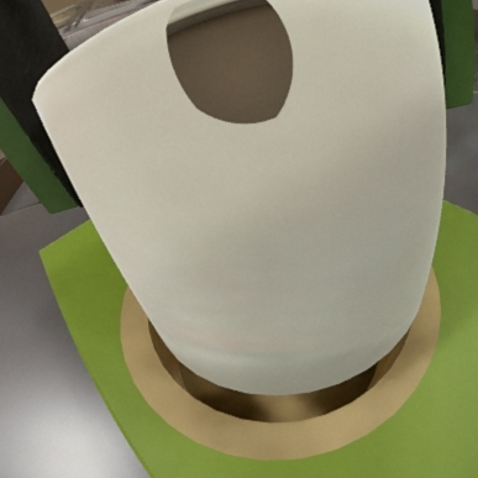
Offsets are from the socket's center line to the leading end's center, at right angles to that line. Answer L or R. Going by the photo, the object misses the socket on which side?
R
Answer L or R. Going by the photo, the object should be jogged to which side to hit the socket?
L
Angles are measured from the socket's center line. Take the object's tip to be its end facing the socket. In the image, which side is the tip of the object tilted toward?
Right
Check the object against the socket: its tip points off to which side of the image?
Right
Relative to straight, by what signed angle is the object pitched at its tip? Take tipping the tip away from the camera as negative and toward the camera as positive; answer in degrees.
+7.5°
